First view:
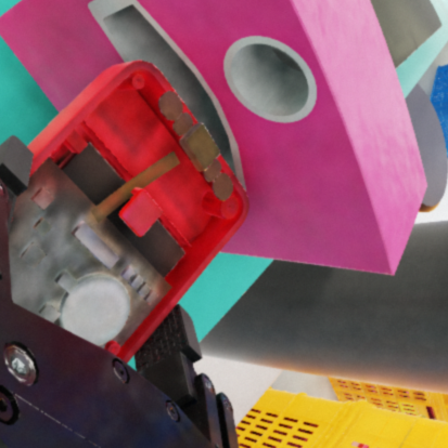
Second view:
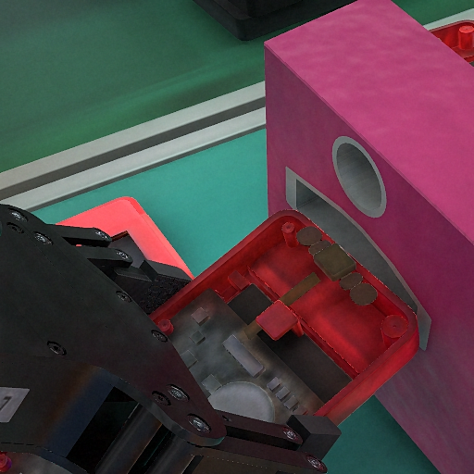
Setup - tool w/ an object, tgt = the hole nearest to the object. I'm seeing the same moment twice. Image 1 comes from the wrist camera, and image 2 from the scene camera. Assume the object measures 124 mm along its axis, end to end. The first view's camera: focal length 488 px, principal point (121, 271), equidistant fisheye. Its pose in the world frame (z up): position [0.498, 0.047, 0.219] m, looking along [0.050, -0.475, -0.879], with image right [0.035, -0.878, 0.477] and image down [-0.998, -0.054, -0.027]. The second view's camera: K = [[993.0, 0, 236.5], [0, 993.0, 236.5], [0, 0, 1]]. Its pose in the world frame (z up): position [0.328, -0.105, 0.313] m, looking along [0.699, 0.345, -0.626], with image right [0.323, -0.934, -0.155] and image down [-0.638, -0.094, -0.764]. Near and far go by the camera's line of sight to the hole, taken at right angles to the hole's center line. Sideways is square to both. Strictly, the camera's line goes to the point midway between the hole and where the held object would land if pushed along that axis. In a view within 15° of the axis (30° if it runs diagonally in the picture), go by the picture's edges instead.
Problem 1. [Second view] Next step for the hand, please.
Tilt the object's back end 11° toward the top of the picture and 7° toward the viewer, pivoting on its leading end. Move the object 5.5 mm toward the top of the picture and 9.6 mm away from the viewer. Then push it straight in.
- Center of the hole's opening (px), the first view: (180, 97)
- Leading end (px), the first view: (198, 133)
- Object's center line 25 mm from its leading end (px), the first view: (143, 194)
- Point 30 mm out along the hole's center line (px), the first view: (120, 159)
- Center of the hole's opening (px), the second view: (353, 247)
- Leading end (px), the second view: (356, 265)
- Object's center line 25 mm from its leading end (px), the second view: (295, 317)
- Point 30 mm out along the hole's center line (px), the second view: (274, 290)
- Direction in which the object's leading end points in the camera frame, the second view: [0.76, -0.62, 0.21]
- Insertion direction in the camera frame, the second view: [0.84, -0.43, 0.32]
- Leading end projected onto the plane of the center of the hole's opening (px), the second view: (372, 256)
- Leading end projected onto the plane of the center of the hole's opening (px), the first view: (208, 121)
